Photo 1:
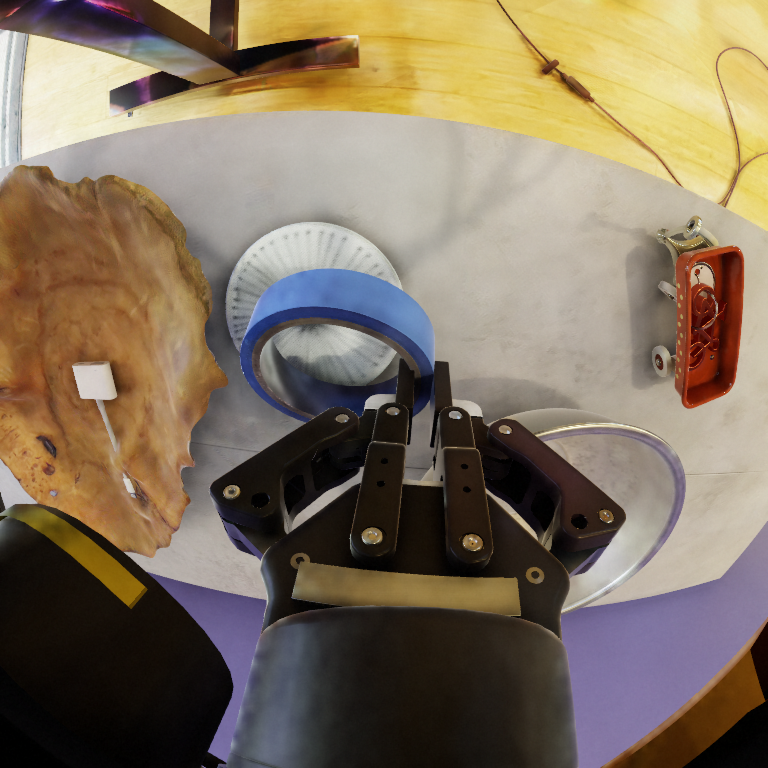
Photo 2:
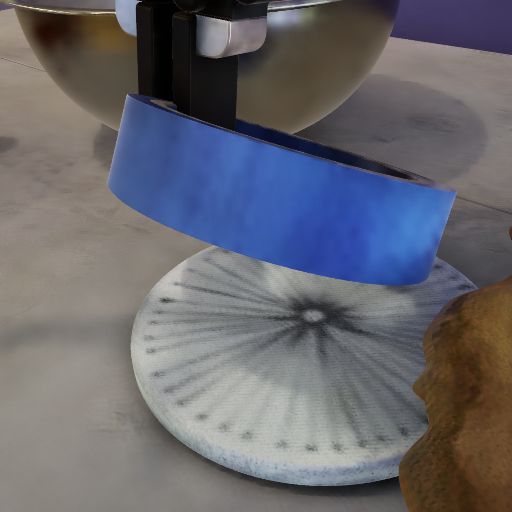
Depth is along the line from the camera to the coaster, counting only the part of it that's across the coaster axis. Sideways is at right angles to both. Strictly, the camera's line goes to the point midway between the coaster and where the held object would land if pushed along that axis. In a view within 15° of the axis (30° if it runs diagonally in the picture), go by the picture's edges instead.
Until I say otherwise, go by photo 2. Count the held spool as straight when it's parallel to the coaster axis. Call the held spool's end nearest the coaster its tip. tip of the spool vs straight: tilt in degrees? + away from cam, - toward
-19.2°
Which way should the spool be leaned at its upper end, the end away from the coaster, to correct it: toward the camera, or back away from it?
Toward the camera
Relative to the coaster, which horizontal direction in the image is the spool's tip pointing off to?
Left
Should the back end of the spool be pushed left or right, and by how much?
Left, 17.2°
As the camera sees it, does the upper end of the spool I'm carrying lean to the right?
Yes
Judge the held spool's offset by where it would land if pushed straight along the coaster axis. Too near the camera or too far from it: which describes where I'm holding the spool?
Too far from it.
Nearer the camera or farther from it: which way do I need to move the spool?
Nearer the camera.
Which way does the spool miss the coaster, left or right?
left
